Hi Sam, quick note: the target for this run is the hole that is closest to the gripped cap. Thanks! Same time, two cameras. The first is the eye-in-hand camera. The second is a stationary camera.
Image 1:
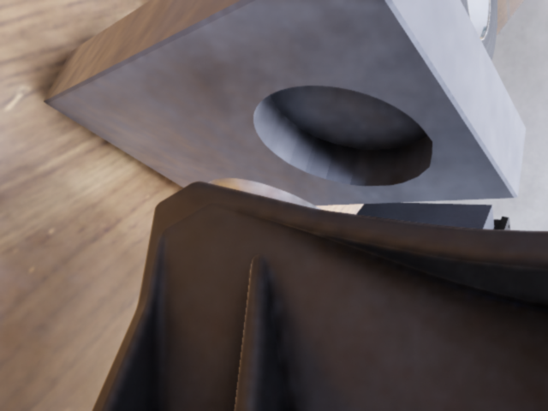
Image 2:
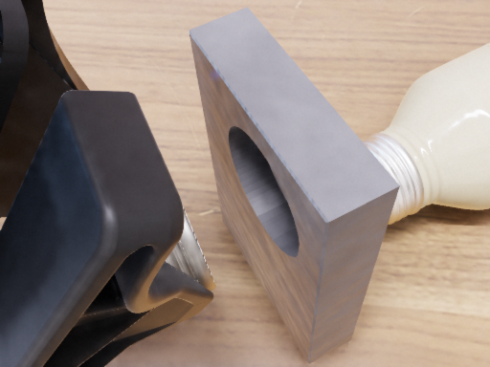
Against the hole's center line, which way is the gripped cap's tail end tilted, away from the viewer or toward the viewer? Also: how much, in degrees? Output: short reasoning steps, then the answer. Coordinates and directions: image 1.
If it were straight, the gripped cap would be seen about 72° from end-on
It's seen about 71° from end-on
Its tail end leans 72 - 71 = 1° toward the viewer, so its leading end points away from the viewer
Final answer: Toward, 1°
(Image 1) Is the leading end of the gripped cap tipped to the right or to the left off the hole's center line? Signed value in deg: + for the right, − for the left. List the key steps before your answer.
Leading end at (282, 224)
10 mm back along its center line: (265, 263)
If it were straight, that would be at (270, 265)
The difference has a component of 5.1 px to the left
At about 4.39 px/mm, that's 5.1 / 4.39 = 1.2 mm
Its tail end leans asin(1.2 / 10) = 7° that way, so its leading end points to the right
Final answer: 7
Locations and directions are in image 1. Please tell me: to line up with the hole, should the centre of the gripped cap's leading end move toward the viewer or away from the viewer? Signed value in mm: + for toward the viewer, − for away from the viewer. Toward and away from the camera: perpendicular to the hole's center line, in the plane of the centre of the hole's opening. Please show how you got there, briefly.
Image 1: leading end at (282, 224), hole at (339, 143)
Image 2: leading end at (192, 229), hole at (261, 192)
Let g be the gap along the axis, d the offset away from image 1's camera, and s the offset to the right in image 1
s ≈ -7.7 mm
In image 1 it looks 21.5 mm out along the axis: 0.87 g + 0.49 d + 0.02 s = 21.5
In image 2 it looks 0.9 mm across the axis (down is positive): 0.97 d + 0.23 s = 0.9
Solving: g = 23.3 mm, d = 2.8 mm
Final answer: 2.8
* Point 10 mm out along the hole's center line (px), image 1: (329, 179)
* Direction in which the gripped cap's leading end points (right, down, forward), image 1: [0.39, -0.85, 0.35]
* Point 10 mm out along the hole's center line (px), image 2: (233, 206)
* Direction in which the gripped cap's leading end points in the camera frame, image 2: [0.92, -0.38, 0.11]
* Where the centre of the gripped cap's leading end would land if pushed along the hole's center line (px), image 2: (257, 197)
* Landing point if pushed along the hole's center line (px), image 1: (308, 140)
